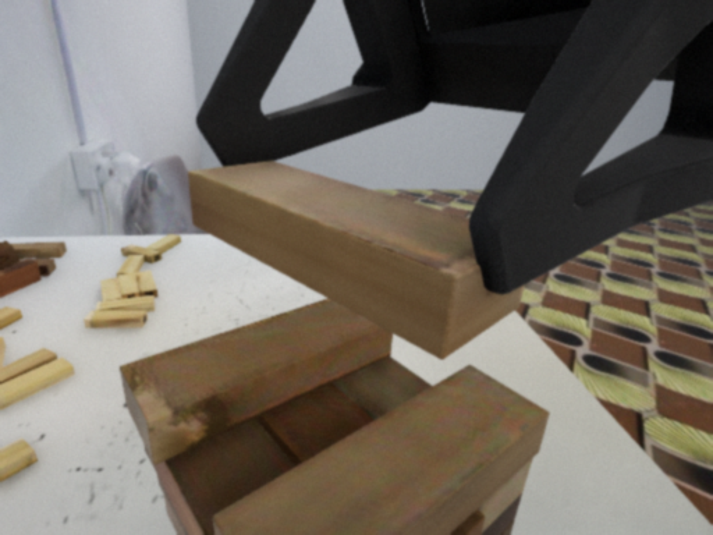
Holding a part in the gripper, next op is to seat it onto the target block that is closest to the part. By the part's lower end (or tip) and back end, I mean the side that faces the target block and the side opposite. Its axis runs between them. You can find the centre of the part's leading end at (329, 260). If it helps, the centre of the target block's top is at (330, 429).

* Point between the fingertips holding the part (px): (311, 190)
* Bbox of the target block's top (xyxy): [261, 382, 402, 492]
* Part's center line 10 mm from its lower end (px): (331, 211)
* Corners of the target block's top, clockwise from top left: (261, 417), (333, 382), (402, 441), (326, 492)
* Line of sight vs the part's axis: 66°
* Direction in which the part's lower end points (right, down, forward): [-0.05, 0.91, 0.41]
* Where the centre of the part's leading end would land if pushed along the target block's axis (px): (325, 437)
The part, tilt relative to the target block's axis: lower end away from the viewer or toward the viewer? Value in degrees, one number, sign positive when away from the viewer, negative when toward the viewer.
0
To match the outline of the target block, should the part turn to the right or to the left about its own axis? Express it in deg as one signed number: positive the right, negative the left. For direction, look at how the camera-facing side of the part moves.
-5
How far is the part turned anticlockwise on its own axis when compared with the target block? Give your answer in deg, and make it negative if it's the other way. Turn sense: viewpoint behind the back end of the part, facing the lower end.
5
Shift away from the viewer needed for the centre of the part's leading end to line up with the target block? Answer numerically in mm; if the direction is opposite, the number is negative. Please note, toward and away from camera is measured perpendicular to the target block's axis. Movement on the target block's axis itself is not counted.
2.6
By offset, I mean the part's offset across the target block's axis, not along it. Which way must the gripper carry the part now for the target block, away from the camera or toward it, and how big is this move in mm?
Away from the camera, 2.6 mm.
